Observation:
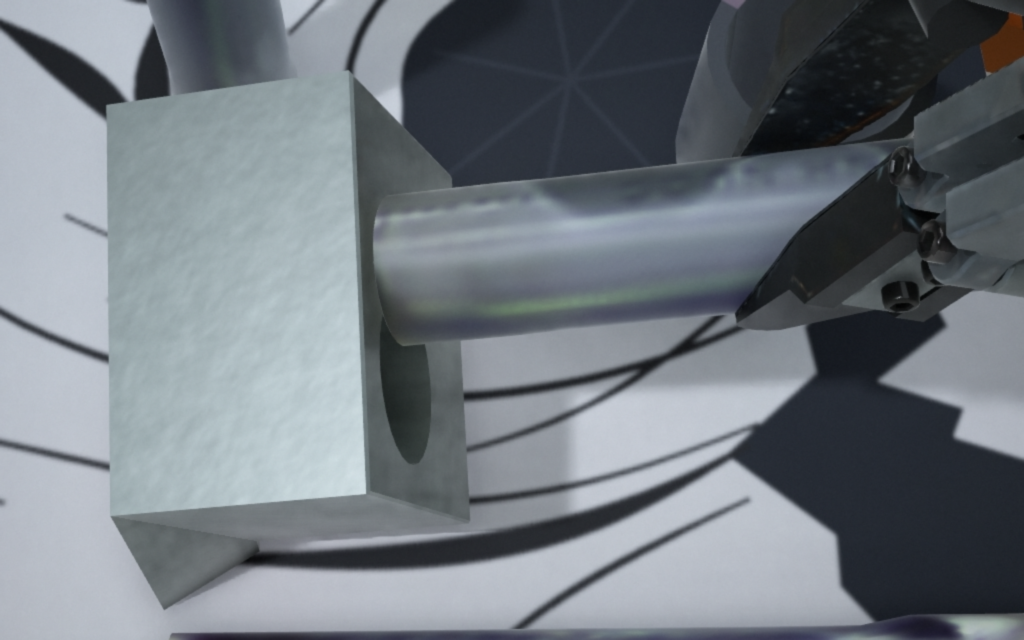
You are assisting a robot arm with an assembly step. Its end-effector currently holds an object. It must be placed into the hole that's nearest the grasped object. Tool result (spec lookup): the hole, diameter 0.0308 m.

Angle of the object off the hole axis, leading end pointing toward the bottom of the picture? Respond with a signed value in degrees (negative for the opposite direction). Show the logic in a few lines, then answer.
Leading end at [395, 270]
50 mm back along its center line: [682, 241]
If it were straight, that would be at [682, 237]
The difference has a component of 3.5 px toward the bottom of the picture
At about 5.99 px/mm, that's 3.5 / 5.99 = 0.6 mm
Its back end leans asin(0.6 / 50) = 1° that way, so its leading end points toward the top of the picture
So: -1
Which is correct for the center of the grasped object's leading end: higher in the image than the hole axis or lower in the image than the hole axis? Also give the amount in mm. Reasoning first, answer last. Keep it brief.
Leading end at [395, 270], hole at [406, 377]
Gap along the axis ≈ 1.3 mm
Pushed straight in, it lands at [388, 271]
Its miss has a component of 106.7 px toward the top of the picture
Scale that way ≈ 5.72 px/mm
Offset = 106.7 / 5.72 = 18.7 mm
So: higher, 18.7 mm
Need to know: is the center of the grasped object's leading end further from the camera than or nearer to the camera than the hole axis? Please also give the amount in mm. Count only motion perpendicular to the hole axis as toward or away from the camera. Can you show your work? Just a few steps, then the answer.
Leading end at [395, 270], hole at [406, 377]
Gap along the axis ≈ 1.3 mm
Pushed straight in, it lands at [388, 271]
Its miss has a component of 6.8 px nearer to the camera
Scale that way ≈ 1.6 px/mm
Offset = 6.8 / 1.6 = 4.2 mm
So: nearer, 4.2 mm
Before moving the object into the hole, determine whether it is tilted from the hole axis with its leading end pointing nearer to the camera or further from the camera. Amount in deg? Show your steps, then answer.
If it were straight, the object would be seen about 74° from end-on
It's seen about 74° from end-on
Its back end leans 74 - 74 = 0°
So: 0°
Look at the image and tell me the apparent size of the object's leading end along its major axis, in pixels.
151 px
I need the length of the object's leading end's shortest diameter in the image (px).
41 px
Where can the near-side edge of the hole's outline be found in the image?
[381, 382]
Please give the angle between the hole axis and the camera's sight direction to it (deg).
74°
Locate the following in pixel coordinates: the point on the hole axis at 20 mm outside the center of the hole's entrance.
[517, 365]
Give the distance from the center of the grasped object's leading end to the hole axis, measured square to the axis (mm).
19.1 mm
